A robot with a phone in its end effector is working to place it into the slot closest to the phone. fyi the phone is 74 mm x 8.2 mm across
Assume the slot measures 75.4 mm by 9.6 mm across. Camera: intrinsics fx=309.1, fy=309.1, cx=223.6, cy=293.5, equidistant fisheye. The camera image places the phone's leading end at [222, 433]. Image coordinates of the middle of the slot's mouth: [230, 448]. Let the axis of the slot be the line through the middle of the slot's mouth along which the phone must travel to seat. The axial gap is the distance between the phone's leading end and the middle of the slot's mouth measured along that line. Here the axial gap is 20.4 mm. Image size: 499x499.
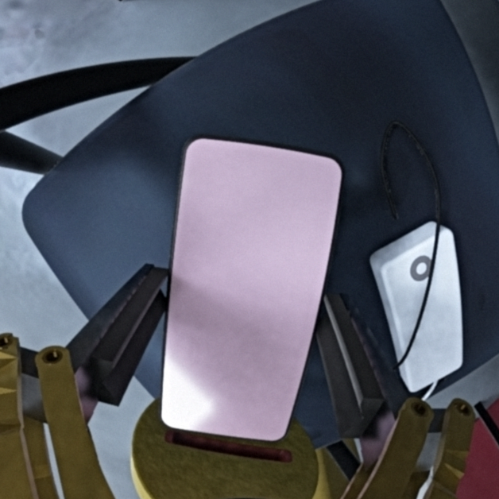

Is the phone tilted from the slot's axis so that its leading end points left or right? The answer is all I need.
Right

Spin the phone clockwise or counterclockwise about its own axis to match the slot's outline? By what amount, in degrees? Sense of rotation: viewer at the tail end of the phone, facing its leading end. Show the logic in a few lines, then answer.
Across its leading end, its midline runs from [166, 424] to [278, 440]
Matched to the slot, that would run from [165, 426] to [277, 438]
So it's rolled about 3° clockwise
Answer: 3° counterclockwise

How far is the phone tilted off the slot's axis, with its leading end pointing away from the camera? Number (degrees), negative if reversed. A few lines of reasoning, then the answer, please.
Leading end at [222, 433]
50 mm back along its center line: [234, 359]
If it were straight, that would be at [246, 372]
The difference has a component of 9.9 px away from the camera
At about 1.25 px/mm, that's 9.9 / 1.25 = 7.9 mm
Its tail end leans asin(7.9 / 50) = 9° that way, so its leading end points toward the camera
Answer: -9

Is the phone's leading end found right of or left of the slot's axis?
Left

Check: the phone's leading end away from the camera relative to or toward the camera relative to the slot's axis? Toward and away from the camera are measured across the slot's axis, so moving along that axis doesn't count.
Toward

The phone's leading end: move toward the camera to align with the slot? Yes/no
No
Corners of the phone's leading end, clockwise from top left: [167, 420], [277, 436], [278, 444], [164, 428]
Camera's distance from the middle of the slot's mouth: 20.5 cm
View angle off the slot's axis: 37°
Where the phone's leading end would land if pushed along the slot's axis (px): [214, 452]
